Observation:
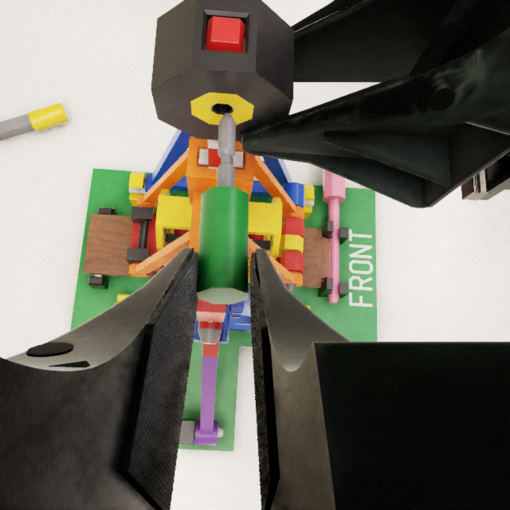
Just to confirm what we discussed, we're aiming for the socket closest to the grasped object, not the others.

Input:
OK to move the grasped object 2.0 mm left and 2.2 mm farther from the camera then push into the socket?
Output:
Not yet. Tilt the grasped object's tail end 10 deg farther from the camera, pivoting on its leading end. Then make that move, and slide it straight in.
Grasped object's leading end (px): (227, 115)
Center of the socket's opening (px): (222, 109)
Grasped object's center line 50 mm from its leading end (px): (224, 244)
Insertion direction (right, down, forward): [0.03, -0.97, 0.23]
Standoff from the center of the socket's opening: 3.2 mm
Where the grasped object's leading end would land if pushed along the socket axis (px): (228, 107)
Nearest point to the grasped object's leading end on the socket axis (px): (221, 118)
